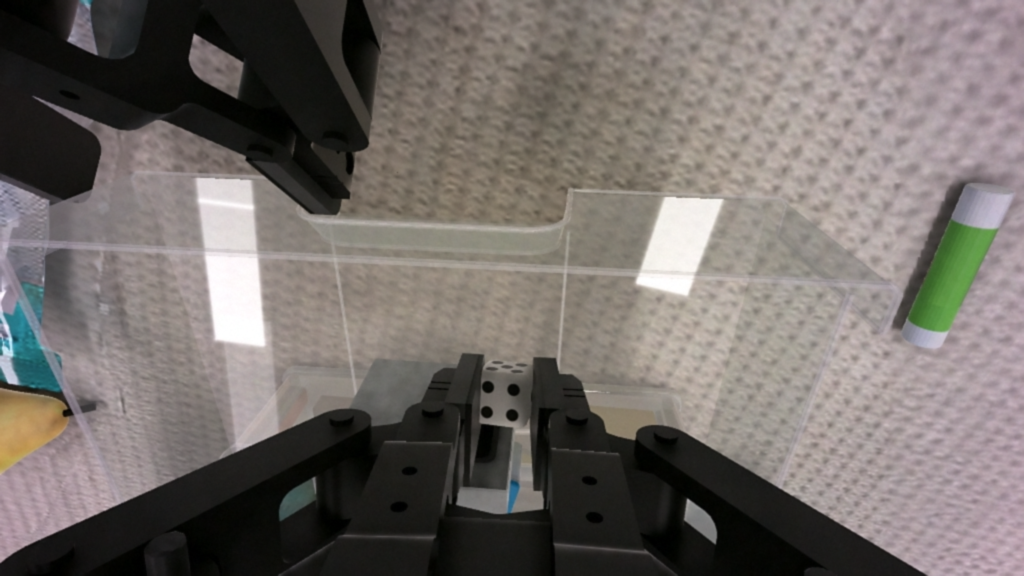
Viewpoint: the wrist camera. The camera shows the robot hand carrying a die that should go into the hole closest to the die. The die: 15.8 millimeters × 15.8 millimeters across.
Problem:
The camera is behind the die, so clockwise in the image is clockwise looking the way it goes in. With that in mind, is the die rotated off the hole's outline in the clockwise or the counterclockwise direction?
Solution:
It's rotated off in the clockwise direction.

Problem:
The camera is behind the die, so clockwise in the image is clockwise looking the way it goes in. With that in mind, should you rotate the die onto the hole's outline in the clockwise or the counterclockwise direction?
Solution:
Rotate it in the counterclockwise direction.

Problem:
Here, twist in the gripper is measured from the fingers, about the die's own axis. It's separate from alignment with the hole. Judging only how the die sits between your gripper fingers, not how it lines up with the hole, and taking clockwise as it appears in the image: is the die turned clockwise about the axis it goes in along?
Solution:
Yes

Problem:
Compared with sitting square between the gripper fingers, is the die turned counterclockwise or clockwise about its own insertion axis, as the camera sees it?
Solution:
Clockwise

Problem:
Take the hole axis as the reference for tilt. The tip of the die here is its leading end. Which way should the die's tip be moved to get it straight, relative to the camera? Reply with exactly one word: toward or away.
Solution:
away

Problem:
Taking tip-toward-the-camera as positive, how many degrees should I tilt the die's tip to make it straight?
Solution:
-21 degrees

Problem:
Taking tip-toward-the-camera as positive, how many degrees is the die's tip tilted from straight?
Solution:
21 degrees

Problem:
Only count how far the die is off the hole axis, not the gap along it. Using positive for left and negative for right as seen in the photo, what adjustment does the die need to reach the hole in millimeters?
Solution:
+13.5 mm

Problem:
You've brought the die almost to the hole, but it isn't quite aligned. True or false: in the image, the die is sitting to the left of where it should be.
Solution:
False

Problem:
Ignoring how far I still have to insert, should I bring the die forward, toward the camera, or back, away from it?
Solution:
I should bring it back.

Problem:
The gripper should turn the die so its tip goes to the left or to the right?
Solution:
So the tip goes to the right.
